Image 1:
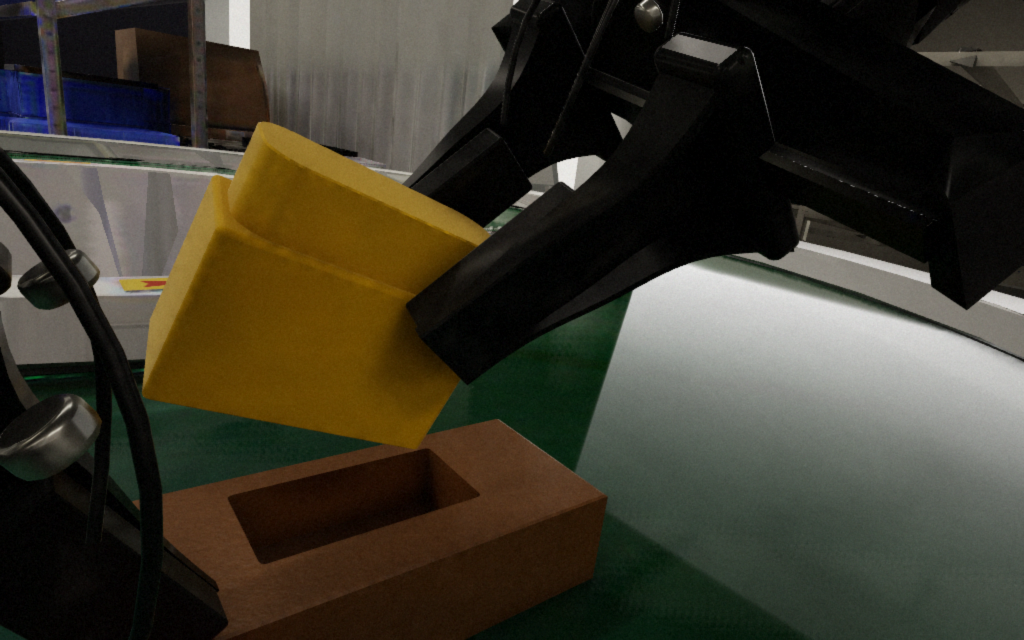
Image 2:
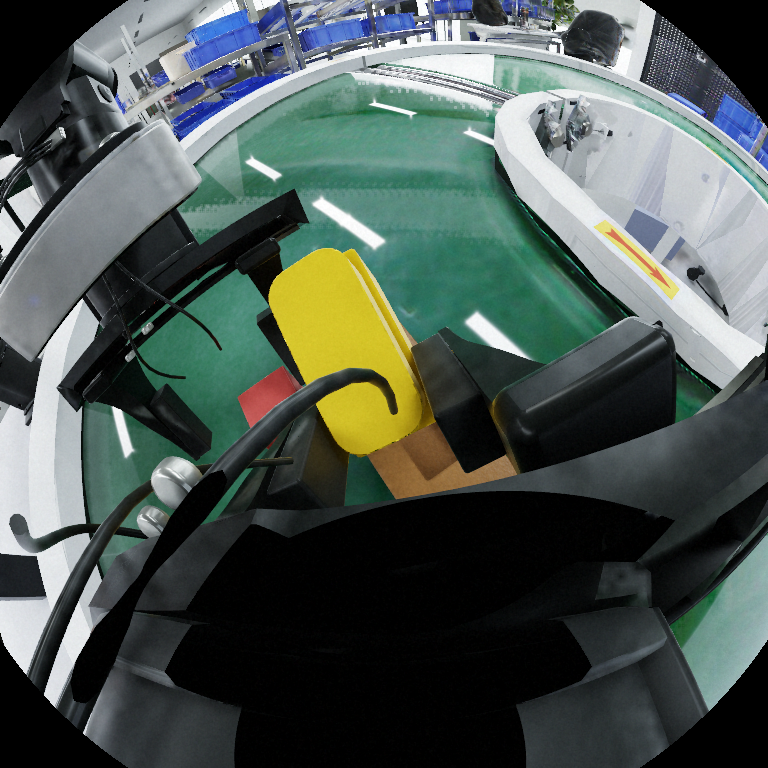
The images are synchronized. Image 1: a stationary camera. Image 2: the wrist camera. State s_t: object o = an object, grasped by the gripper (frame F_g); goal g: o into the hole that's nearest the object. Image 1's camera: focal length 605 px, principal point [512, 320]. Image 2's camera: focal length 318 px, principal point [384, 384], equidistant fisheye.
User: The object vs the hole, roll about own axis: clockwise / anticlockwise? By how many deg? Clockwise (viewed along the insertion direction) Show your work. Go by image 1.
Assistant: Across its leading end, its midline runs from [145, 354] to [402, 412]
Matched to the hole, that would run from [146, 367] to [396, 401]
So it's rolled about 9° clockwise
Final answer: 9° clockwise
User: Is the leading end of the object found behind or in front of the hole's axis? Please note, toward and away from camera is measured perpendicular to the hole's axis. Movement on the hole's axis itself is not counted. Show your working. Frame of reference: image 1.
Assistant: Image 1: leading end at [290, 387], hole at [359, 496]
Image 2: leading end at [376, 355], hole at [417, 414]
Let g be the gap along the axis, d the offset away from image 1's camera, and s the offset to the right in image 1
s ≈ -18.7 mm
In image 1 it looks 25.6 mm out along the axis: 0.84 g + 0.55 d + 0.03 s = 25.6
In image 2 it looks -15.5 mm across the axis (right is positive): 0.99 d + 0.15 s = -15.5
Solving: g = 39.5 mm, d = -12.8 mm
Final answer: in front
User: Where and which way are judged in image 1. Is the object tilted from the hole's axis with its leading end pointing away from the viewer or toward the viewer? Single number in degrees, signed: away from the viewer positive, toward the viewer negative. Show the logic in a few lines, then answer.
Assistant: If it were straight, the object would be seen about 66° from end-on
It's seen about 59° from end-on
Its top leans 66 - 59 = 7° toward the viewer, so its leading end points away from the viewer
Final answer: 7
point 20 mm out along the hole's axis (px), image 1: [363, 434]
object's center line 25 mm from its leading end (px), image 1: [335, 302]
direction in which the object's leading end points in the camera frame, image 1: [-0.51, 0.82, 0.27]
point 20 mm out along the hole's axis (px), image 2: [416, 402]
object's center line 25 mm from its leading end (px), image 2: [363, 352]
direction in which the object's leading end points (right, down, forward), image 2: [0.16, -0.05, 0.99]
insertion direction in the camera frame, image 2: [0.12, 0.36, 0.92]
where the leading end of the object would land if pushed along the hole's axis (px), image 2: [386, 387]
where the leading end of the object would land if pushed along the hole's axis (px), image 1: [287, 527]
